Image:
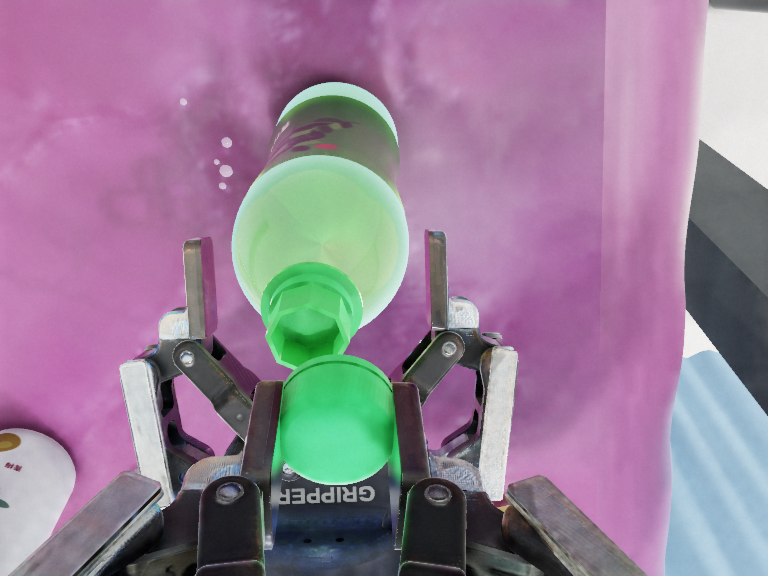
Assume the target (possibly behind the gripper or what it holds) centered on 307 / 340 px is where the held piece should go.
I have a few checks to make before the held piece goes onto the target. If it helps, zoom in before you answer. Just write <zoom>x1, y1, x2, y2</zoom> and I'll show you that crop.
<zoom>190, 270, 450, 530</zoom>
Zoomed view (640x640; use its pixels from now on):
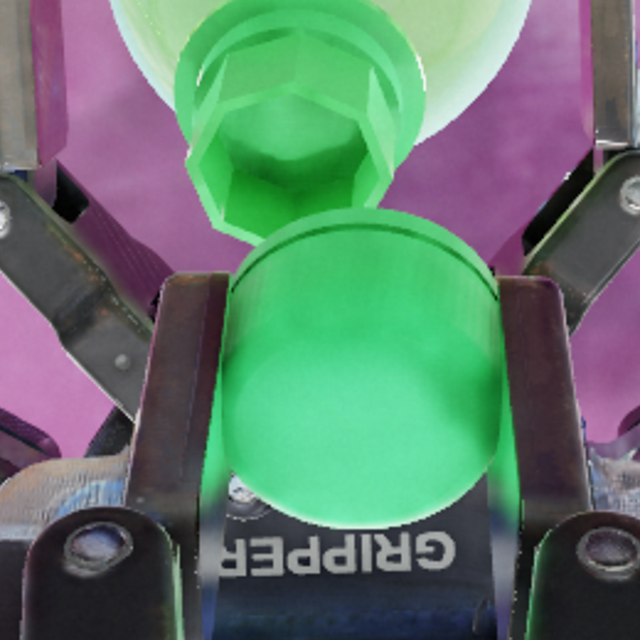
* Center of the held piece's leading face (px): [364, 323]
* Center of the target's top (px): [289, 172]
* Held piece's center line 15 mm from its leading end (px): [358, 418]
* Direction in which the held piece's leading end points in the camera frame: [-0.02, -0.49, 0.87]
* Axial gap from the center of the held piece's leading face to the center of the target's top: 28.7 mm
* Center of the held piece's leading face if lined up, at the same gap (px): [268, 318]
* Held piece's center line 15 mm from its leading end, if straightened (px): [358, 416]
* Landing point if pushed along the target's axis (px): [374, 177]
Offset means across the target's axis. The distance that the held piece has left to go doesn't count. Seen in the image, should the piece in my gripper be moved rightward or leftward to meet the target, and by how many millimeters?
Leftward, 10.1 mm
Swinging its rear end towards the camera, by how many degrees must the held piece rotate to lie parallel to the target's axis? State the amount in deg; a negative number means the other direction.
1.2
